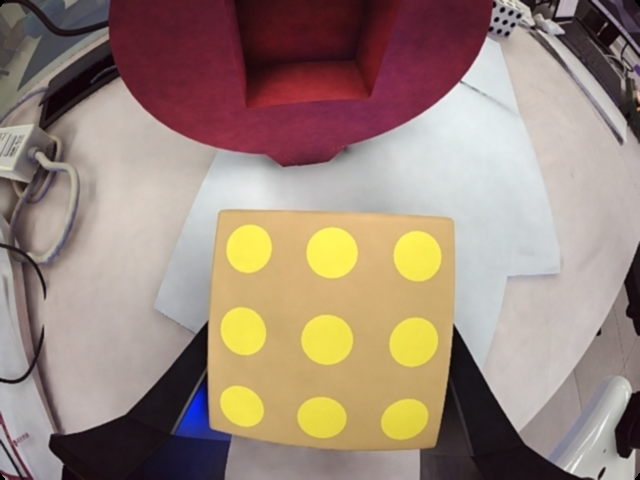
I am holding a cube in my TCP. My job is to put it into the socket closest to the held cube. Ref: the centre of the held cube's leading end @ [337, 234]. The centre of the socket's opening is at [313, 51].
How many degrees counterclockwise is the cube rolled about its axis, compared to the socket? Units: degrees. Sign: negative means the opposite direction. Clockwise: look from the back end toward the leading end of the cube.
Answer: 9

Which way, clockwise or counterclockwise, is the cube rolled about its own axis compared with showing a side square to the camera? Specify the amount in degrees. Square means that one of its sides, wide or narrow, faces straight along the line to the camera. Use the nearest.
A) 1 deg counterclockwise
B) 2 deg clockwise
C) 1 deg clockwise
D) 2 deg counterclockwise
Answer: D

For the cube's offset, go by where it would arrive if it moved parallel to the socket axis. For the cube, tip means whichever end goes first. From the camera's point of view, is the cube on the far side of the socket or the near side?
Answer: The far side

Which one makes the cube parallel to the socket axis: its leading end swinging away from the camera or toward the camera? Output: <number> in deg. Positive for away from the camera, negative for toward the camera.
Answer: 2

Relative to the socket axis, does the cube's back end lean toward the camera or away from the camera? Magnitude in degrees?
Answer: away, 2 deg

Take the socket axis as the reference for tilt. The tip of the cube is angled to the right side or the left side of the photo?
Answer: It is angled to the right side.
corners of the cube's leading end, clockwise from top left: [216, 207], [455, 215], [404, 250], [273, 244]
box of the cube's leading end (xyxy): [216, 207, 455, 250]
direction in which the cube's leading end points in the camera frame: [0.06, -0.98, 0.17]
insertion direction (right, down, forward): [-0.17, -0.96, 0.24]
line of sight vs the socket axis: 37 deg
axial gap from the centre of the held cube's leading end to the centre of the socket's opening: 67 mm
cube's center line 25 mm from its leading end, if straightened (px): [351, 310]
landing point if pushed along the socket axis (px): [307, 86]
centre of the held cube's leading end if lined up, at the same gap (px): [353, 213]
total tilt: 14 deg
